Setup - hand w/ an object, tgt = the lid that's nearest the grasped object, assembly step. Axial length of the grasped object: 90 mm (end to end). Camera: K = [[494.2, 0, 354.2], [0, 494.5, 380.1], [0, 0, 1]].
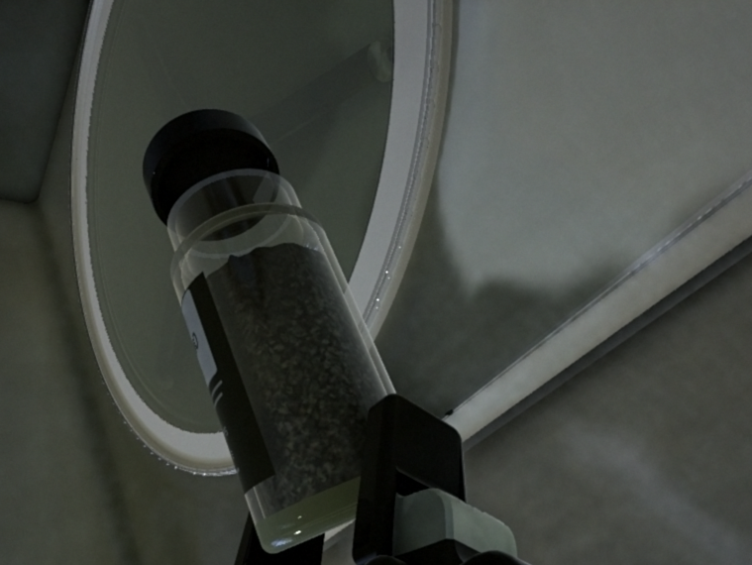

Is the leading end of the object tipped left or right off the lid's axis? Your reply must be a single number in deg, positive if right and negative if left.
4
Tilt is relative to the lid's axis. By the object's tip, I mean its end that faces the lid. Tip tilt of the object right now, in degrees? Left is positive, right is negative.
-4°
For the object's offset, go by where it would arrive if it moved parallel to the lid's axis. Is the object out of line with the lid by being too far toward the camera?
Yes
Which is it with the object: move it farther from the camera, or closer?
Move it farther from the camera, 16.6 mm.
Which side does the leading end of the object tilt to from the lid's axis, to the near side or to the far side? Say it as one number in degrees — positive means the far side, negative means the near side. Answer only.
-10
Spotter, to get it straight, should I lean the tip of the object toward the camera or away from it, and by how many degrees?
Away from the camera, 10°
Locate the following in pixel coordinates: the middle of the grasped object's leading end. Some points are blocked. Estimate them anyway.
[234, 218]
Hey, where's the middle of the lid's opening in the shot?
[219, 191]
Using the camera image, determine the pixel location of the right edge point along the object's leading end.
[295, 195]
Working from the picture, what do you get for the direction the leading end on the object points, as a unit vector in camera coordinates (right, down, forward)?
[-0.38, -0.89, 0.25]
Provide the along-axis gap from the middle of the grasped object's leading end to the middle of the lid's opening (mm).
31.7 mm
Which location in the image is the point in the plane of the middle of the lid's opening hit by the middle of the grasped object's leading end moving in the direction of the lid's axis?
[201, 150]
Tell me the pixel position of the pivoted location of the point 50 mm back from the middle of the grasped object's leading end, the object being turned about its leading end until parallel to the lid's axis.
[302, 355]
